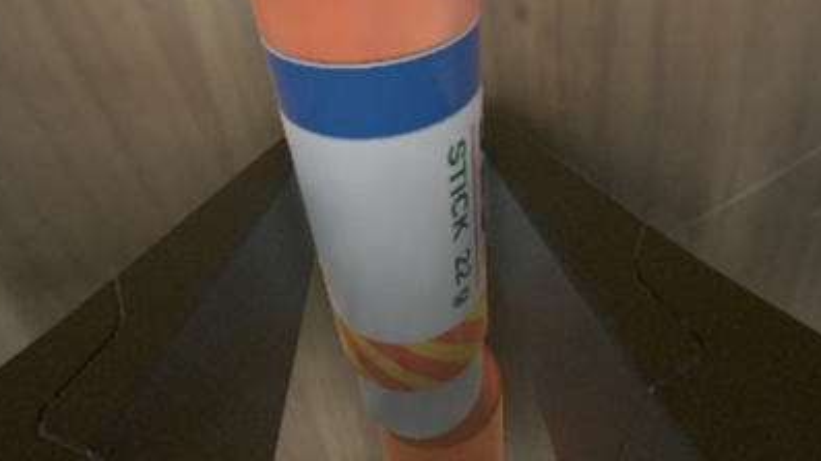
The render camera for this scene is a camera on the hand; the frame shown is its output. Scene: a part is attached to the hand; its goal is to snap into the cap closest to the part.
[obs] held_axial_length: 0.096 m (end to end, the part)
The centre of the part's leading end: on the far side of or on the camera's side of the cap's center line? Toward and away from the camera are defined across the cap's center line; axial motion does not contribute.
camera's side
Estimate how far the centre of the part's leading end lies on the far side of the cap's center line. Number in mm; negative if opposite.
-1.8
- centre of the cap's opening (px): (436, 380)
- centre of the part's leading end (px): (421, 372)
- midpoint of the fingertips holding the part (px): (405, 138)
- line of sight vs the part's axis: 30°
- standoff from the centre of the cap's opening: 5.9 mm
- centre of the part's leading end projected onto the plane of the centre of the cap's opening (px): (423, 391)
